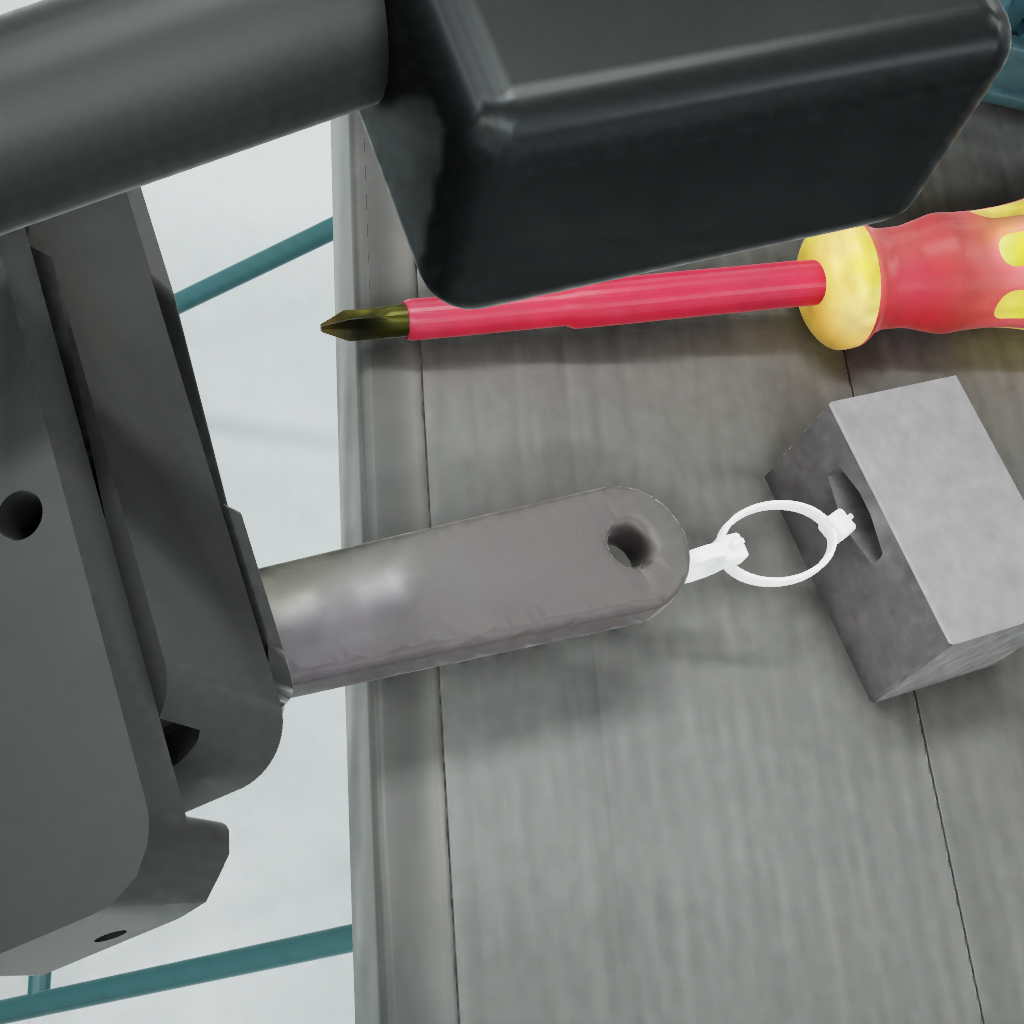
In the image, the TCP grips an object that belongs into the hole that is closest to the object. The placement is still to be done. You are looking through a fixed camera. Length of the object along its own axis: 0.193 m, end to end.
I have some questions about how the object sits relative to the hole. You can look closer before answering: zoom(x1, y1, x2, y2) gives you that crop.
zoom(510, 370, 910, 770)
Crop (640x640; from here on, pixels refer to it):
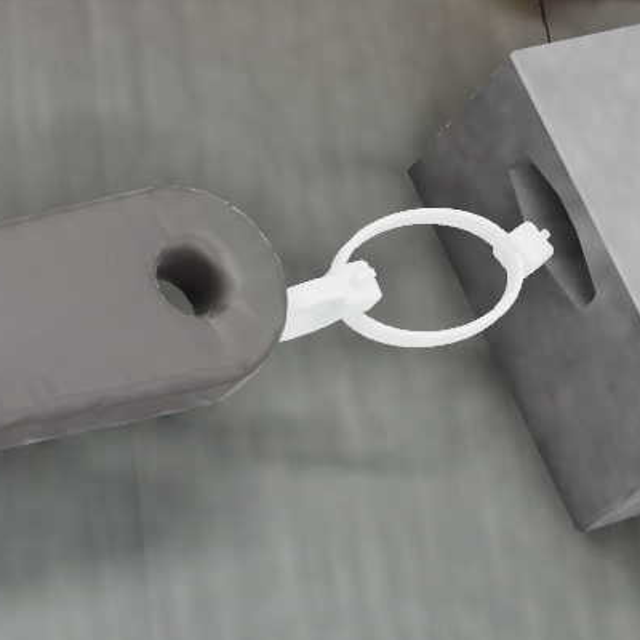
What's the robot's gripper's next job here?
Swing the object's tail end 2 deg away from the viewer, pivoting on its leading end. Shift the object 1.5 mm toward the top of the picture and 1.1 mm toward the viewer. Then slide it straight in.
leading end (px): (548, 245)
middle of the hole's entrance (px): (551, 231)
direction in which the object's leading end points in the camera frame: [0.88, -0.19, 0.44]
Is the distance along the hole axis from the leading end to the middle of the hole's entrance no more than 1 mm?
yes
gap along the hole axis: 0.1 mm
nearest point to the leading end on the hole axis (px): (551, 231)
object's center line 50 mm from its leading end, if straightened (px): (150, 347)
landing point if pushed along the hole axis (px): (549, 245)
